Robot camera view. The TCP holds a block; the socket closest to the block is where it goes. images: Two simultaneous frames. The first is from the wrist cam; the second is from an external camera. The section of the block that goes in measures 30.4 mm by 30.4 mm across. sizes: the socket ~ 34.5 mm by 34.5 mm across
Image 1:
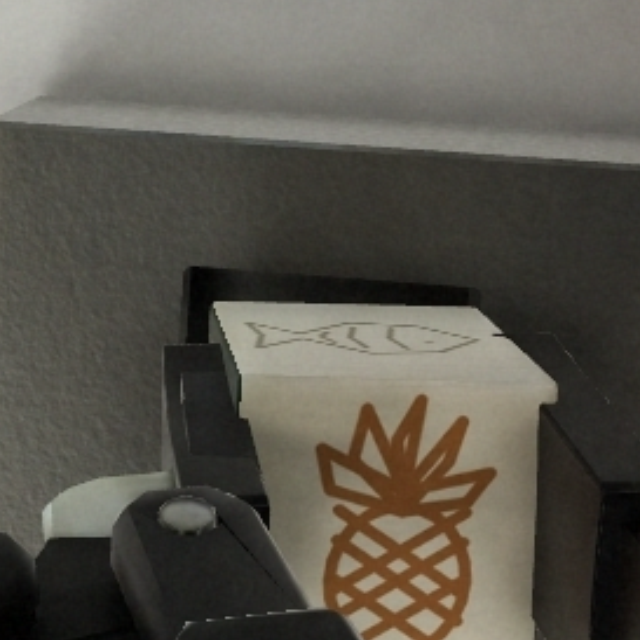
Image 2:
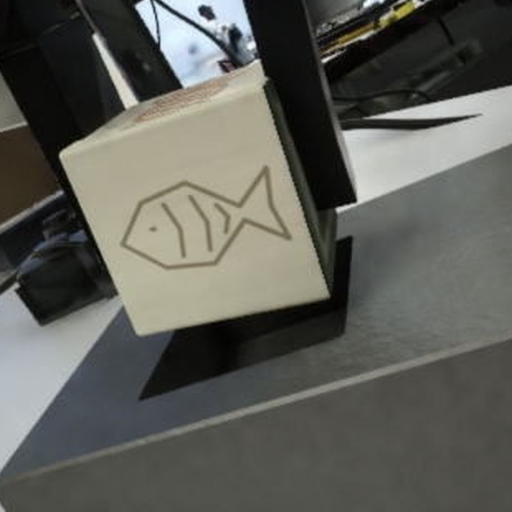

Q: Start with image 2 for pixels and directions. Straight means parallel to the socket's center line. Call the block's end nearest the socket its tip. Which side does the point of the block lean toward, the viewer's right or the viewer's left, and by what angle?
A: The viewer's left, 8°
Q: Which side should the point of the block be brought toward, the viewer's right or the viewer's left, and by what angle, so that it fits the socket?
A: The viewer's right, 8°
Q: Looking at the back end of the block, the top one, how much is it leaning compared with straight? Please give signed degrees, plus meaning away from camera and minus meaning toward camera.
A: -4°
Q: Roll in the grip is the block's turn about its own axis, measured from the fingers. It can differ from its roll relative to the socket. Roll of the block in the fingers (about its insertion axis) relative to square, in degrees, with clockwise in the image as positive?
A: 2°
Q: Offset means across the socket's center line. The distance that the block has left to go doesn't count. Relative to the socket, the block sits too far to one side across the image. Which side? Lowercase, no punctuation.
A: right
